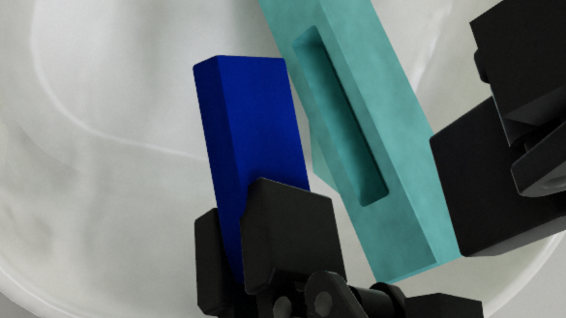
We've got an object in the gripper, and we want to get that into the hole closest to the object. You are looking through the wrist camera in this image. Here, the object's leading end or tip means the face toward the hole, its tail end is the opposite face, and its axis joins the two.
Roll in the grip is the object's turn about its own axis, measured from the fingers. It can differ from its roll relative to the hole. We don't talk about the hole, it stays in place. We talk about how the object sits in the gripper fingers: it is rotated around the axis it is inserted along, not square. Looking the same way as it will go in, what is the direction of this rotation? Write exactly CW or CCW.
CW

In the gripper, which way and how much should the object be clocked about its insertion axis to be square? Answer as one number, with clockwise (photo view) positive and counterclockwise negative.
-16°

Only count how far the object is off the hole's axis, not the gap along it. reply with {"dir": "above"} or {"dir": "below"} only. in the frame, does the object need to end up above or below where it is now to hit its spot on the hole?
{"dir": "above"}

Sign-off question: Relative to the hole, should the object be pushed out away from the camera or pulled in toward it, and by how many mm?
Out away from the camera, 0.9 mm

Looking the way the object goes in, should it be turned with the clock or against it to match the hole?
Against it
